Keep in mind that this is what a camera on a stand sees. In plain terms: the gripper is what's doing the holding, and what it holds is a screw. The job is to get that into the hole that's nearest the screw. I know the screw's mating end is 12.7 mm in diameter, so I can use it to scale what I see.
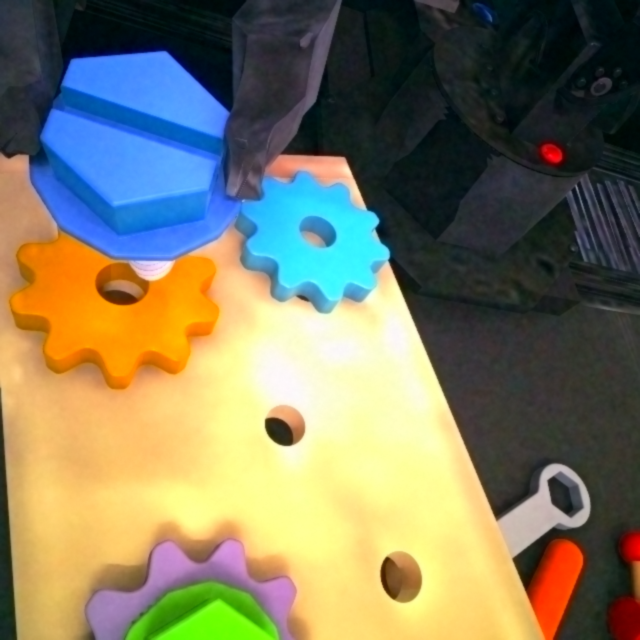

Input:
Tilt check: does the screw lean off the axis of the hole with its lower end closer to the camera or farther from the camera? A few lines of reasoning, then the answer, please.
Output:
If it were straight, the screw would be seen about 35° from end-on
It's seen about 19° from end-on
Its back end leans 35 - 19 = 16° closer to the camera, so its lower end points farther from the camera
So: Farther
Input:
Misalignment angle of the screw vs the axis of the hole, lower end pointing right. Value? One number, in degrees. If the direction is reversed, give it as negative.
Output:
5
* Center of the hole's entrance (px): (122, 283)
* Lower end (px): (152, 260)
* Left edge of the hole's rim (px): (95, 279)
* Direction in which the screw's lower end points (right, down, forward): [-0.27, 0.22, 0.94]
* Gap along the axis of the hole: 12.7 mm
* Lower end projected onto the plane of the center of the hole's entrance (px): (148, 287)
